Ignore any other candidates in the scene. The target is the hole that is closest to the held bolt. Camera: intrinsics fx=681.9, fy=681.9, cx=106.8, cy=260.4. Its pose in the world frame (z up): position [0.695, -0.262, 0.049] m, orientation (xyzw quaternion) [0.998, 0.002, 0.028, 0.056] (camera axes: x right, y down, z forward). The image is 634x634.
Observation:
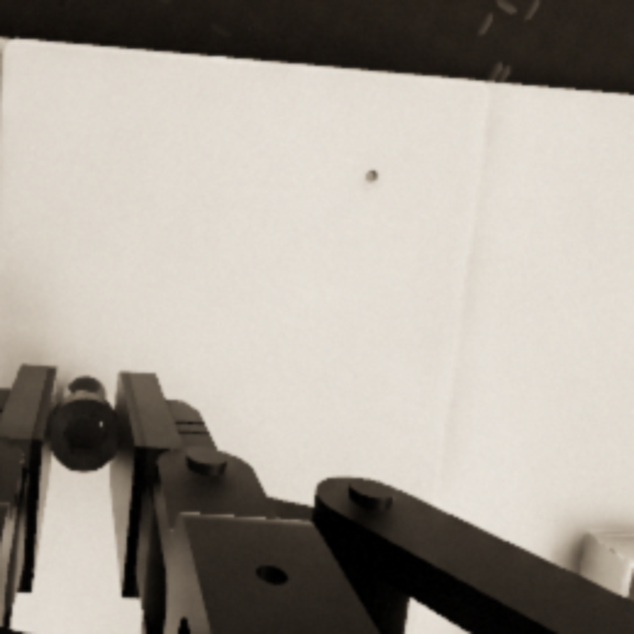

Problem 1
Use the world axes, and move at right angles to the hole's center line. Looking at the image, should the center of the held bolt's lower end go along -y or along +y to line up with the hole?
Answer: +y
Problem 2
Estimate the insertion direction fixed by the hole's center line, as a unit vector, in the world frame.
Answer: [0.00, 0.00, -1.00]
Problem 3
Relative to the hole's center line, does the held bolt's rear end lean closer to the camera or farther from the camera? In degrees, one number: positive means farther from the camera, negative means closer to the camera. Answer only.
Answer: -10
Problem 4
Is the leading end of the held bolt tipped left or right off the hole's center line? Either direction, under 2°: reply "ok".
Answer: ok
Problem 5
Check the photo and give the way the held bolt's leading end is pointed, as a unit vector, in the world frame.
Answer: [0.00, -0.17, -0.99]
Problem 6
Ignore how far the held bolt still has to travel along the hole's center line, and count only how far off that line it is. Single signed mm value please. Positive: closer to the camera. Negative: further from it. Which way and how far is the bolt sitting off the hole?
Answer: -1.5
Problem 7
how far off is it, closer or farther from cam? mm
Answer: farther, 1.5 mm
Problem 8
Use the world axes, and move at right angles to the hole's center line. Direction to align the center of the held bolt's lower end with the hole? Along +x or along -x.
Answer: +x
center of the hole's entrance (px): (85, 396)
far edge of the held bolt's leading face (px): (82, 429)
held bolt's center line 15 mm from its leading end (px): (83, 421)
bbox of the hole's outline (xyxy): [65, 376, 105, 416]
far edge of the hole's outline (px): (86, 416)
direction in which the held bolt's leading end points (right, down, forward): [-0.06, 0.06, 1.00]
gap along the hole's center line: 4.2 mm
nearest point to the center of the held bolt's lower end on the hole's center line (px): (85, 402)
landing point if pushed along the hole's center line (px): (80, 403)
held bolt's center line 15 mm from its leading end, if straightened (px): (82, 435)
